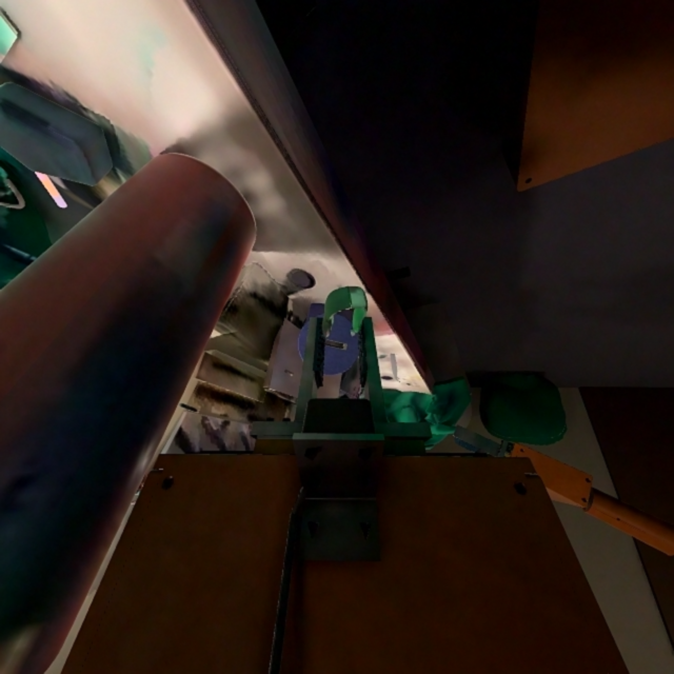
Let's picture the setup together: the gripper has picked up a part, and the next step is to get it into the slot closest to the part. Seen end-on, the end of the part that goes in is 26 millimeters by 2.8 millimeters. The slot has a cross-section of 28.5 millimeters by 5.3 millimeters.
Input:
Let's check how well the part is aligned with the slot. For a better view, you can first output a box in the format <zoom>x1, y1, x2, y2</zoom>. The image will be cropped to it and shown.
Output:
<zoom>290, 270, 400, 380</zoom>
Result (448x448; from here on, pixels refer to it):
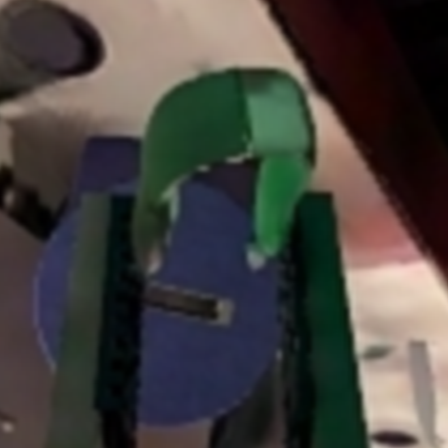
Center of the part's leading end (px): (199, 278)
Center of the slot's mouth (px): (163, 298)
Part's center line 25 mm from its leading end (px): (204, 261)
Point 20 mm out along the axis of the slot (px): (171, 287)
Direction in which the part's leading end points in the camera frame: [-0.02, 0.14, 0.99]

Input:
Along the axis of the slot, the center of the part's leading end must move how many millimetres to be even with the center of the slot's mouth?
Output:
Hard to tell when looking along the axis: roughly 18 to 40 mm. A look from the side would help.
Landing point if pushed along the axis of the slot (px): (187, 292)
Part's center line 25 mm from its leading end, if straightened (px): (216, 259)

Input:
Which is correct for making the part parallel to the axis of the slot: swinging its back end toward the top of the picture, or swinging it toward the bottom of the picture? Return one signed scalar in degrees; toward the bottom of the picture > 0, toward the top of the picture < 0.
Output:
-1

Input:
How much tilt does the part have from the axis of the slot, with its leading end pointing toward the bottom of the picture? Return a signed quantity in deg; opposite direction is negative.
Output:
-1

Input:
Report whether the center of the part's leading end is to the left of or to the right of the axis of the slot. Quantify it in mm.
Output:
Right, 6 mm

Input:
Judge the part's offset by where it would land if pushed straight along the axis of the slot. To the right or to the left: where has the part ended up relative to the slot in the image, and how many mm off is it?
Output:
To the right, 6 mm

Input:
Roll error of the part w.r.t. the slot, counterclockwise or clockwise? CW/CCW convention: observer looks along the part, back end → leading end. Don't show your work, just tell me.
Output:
Counterclockwise

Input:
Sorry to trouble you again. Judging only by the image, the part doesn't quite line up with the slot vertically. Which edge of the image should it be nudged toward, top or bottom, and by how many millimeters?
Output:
Bottom, 2 mm

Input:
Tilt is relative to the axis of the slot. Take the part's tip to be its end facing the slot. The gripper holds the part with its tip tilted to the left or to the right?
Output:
The tip is tilted to the right.

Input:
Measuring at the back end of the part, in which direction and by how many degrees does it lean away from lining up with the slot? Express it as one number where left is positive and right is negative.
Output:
+6°
